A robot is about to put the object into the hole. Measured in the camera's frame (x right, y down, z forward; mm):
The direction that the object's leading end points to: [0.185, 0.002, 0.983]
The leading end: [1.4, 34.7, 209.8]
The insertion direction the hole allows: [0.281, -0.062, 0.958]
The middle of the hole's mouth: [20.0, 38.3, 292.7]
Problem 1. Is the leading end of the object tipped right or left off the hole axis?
left
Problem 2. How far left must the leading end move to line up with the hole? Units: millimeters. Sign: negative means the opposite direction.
5
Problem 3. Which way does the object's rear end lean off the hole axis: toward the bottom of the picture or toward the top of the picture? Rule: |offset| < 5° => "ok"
ok
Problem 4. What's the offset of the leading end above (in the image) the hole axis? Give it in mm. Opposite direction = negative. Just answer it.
9
